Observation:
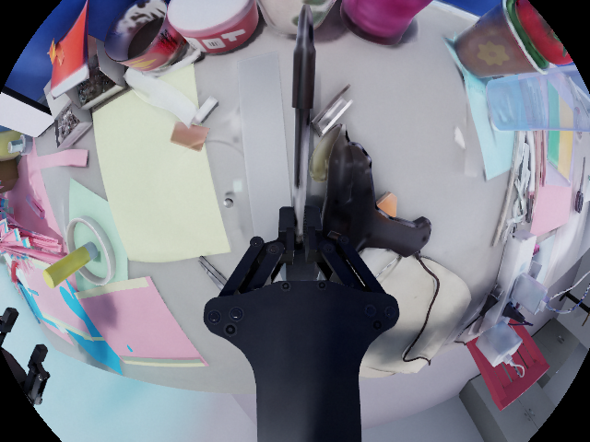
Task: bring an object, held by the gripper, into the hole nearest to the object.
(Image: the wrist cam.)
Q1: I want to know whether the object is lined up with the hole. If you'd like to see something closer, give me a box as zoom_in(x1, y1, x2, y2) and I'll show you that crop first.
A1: zoom_in(240, 180, 340, 280)
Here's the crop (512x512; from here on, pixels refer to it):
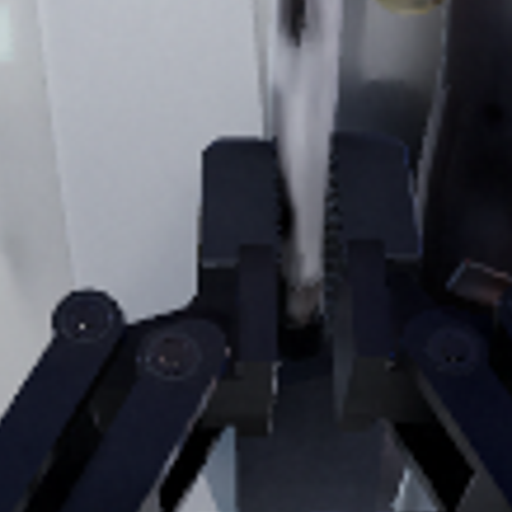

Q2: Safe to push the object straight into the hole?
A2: No. Shift the object 0.5 mm to the right and 3.0 mm away from the viewer. Then push it straight in.

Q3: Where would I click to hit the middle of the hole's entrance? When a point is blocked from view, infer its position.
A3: (296, 337)

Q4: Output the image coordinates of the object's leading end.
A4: (293, 312)

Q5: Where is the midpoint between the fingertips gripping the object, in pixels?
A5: (297, 142)

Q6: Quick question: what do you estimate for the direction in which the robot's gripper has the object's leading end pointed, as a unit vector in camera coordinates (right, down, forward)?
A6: [-0.02, 0.79, 0.61]

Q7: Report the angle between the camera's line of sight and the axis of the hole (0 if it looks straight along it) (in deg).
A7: 45°

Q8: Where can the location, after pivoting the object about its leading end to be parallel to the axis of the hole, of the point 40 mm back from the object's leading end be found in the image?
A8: (302, 52)

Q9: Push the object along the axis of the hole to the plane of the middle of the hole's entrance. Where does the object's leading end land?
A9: (292, 352)

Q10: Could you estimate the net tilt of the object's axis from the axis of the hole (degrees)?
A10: 0°
